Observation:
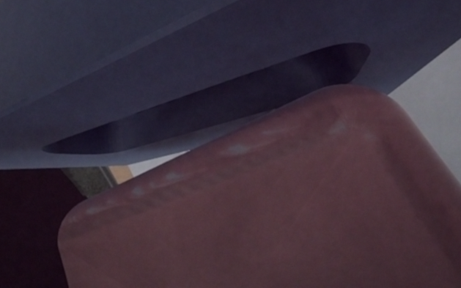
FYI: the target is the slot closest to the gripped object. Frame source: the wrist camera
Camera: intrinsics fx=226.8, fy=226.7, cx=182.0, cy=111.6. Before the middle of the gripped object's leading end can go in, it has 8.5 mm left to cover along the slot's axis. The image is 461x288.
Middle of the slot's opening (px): (177, 122)
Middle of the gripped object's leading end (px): (184, 155)
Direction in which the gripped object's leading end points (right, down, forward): [-0.37, -0.89, 0.28]
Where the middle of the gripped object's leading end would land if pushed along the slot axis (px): (178, 122)
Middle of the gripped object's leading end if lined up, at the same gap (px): (183, 156)
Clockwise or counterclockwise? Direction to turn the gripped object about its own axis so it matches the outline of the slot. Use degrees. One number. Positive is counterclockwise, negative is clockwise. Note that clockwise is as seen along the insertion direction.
-2
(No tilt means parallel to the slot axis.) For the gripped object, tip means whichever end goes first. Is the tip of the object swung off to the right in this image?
No.
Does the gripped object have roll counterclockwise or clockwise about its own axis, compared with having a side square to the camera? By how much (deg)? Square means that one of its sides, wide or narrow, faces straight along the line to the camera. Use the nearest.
Counterclockwise, 27°
